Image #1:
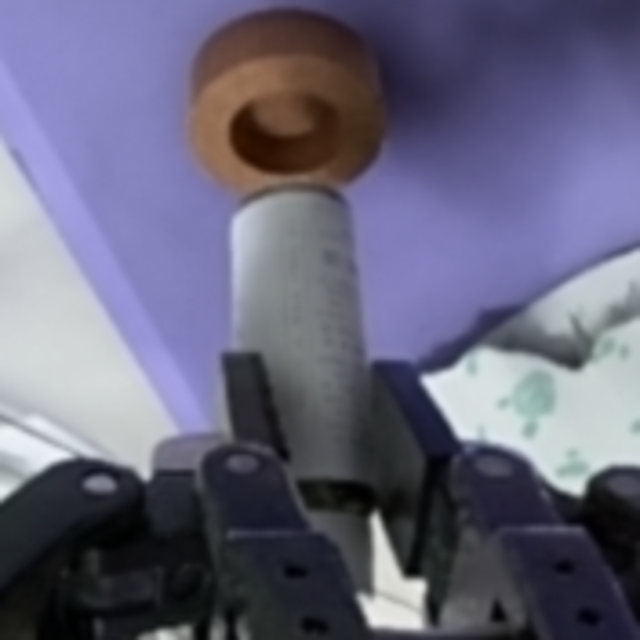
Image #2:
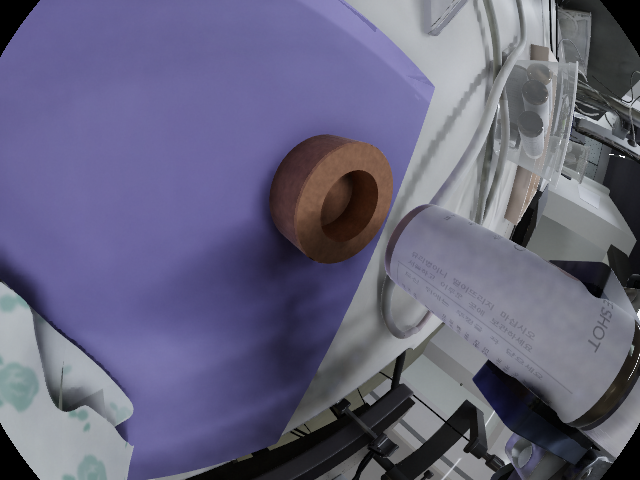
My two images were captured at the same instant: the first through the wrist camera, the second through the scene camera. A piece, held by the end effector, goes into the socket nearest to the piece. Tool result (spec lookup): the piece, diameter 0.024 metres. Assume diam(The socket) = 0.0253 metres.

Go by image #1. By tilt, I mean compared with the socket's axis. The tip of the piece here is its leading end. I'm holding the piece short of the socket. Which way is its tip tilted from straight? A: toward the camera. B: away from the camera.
A
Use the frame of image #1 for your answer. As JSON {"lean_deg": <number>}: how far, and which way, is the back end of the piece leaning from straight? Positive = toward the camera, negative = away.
{"lean_deg": -9}
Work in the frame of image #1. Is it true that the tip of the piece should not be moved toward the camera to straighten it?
Yes
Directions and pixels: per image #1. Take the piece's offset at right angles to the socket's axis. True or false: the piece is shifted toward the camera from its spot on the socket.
True
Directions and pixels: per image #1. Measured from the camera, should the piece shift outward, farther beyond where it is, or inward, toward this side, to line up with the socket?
Outward
